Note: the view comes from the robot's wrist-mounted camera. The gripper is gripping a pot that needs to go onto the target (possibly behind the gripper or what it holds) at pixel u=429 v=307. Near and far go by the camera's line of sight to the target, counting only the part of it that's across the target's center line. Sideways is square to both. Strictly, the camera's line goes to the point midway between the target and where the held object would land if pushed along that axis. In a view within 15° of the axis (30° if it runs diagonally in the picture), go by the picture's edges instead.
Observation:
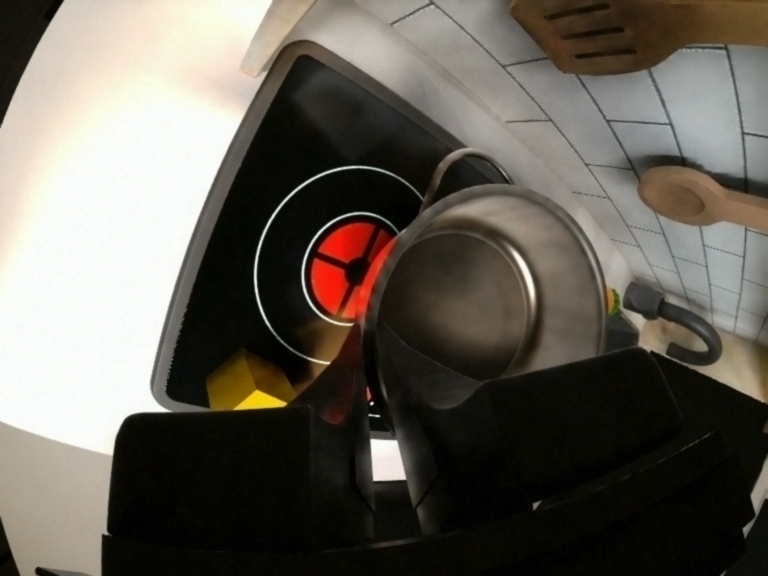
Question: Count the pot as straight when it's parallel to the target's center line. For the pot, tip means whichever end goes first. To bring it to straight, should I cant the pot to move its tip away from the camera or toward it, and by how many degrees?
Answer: Tip toward the camera, 20°
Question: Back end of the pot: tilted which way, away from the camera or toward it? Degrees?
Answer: Toward the camera, 20°
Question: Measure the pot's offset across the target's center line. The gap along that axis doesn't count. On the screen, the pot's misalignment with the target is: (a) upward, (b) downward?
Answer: (a) upward
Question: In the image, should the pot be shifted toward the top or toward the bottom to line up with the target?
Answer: Toward the bottom
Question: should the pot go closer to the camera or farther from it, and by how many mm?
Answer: farther from the camera, 7.8 mm
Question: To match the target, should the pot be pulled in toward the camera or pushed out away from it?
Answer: Pushed out
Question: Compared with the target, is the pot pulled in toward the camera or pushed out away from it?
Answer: Pulled in
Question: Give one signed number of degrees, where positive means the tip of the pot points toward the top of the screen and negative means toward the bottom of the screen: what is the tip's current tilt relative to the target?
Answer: -6
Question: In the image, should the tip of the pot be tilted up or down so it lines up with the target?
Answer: up
